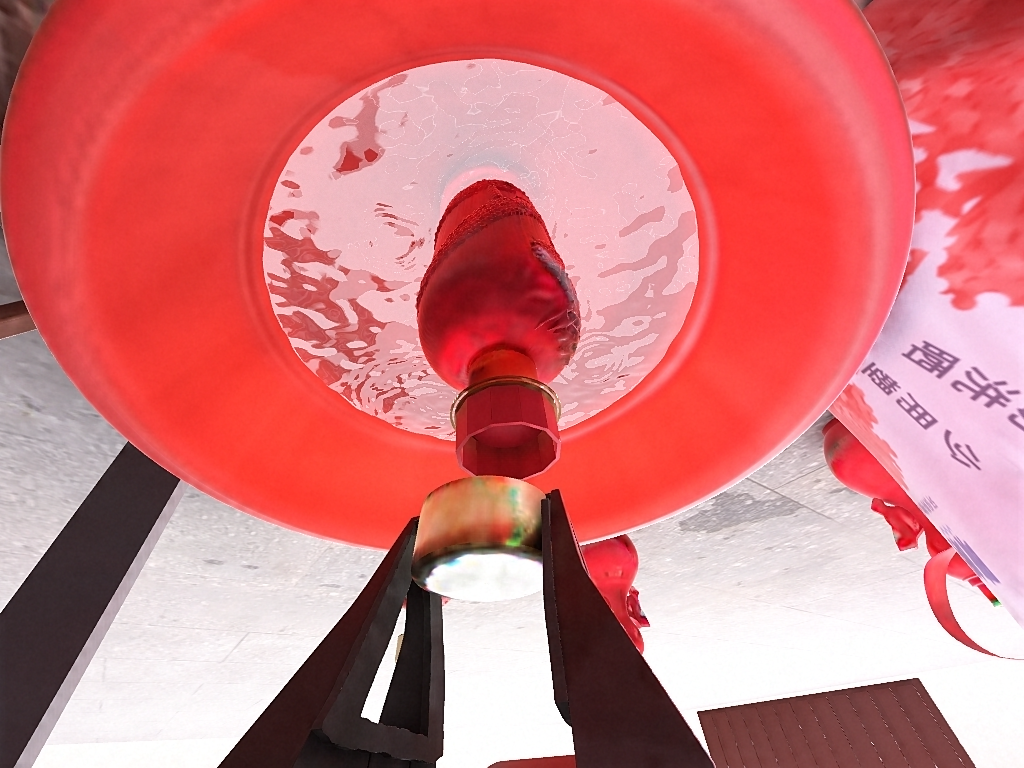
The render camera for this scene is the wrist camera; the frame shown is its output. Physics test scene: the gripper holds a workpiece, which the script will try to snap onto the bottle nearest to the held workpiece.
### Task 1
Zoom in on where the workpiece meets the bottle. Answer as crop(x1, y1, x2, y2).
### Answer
crop(340, 360, 630, 650)
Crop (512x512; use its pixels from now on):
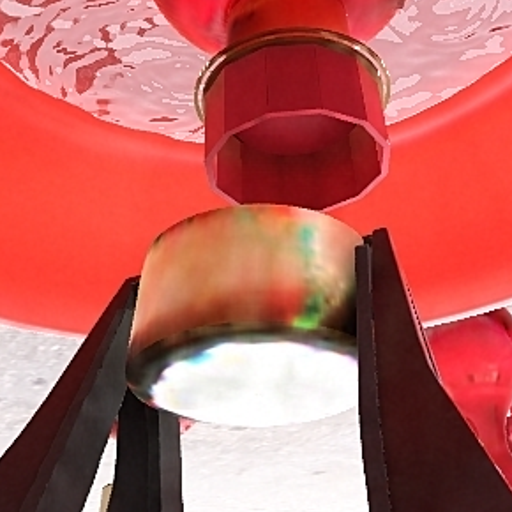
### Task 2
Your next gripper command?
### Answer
Swing the workpiece's back end 3 deg away from the viewer, pivoting on its leading end. Move the workpiece 9.2 mm to the right and 6.4 mm toward the viewer. Then slide it straight on.
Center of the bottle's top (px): x=298, y=168
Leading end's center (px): x=259, y=266
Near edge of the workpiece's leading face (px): x=252, y=201
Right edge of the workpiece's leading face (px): x=371, y=261
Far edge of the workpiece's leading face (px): x=264, y=318
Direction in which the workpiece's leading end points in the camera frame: [-0.05, -0.68, 0.73]
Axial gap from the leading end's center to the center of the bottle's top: 18.5 mm
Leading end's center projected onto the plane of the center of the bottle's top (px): x=256, y=187
